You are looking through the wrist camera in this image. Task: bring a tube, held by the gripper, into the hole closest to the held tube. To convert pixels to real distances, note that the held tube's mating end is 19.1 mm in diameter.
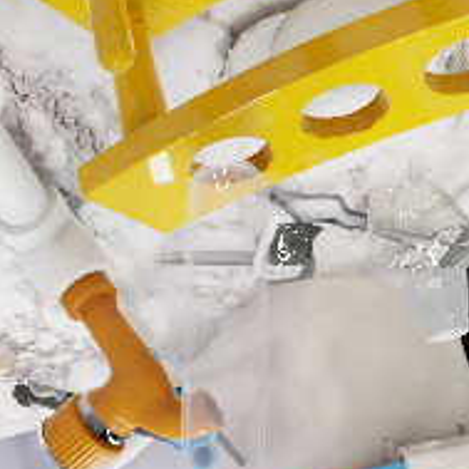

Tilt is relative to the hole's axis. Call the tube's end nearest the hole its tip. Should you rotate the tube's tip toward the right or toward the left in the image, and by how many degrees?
Toward the left, 14.8°
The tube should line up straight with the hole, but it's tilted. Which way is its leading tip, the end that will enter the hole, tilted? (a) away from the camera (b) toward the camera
b
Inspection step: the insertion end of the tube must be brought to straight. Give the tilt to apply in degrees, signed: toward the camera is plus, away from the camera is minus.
-11.6°
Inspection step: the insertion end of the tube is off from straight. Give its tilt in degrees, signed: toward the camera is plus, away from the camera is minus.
11.6°
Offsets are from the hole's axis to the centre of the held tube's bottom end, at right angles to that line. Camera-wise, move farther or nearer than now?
Farther
